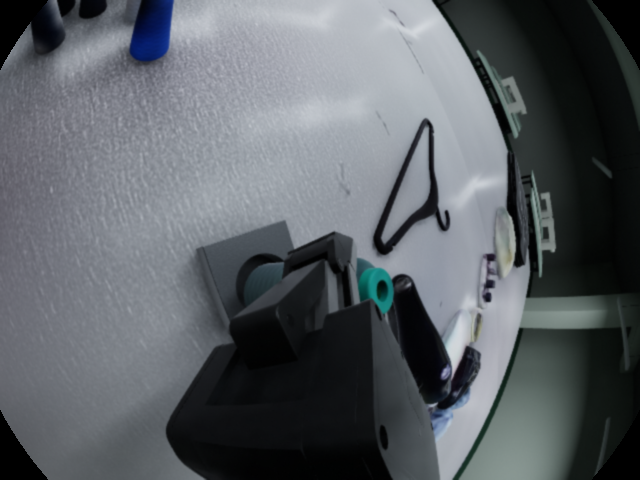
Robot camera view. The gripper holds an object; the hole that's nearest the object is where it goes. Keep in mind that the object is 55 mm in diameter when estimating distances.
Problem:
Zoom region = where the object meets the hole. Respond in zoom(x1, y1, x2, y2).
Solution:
zoom(180, 180, 450, 450)
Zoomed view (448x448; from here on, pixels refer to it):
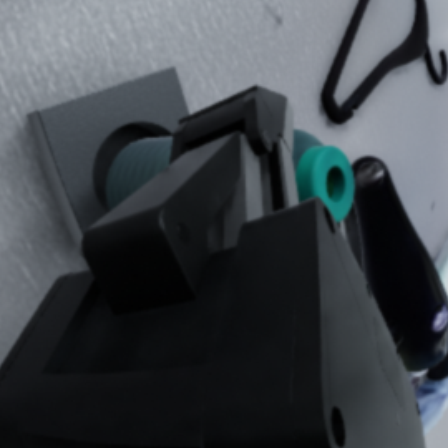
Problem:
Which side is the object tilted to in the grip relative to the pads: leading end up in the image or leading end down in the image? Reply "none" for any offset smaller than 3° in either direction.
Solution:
none
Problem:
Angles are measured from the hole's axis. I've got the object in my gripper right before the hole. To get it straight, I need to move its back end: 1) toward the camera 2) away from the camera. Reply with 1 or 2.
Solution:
1
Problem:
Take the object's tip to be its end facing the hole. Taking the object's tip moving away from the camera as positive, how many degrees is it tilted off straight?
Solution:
-7°
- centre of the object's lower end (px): (150, 190)
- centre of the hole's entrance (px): (143, 174)
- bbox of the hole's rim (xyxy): [92, 122, 189, 227]
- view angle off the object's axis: 33°
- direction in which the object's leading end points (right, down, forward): [-0.69, 0.18, 0.70]
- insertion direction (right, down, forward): [-0.59, 0.09, 0.80]
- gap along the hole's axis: 10.1 mm
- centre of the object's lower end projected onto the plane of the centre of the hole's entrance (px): (142, 188)
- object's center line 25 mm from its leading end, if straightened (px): (172, 196)
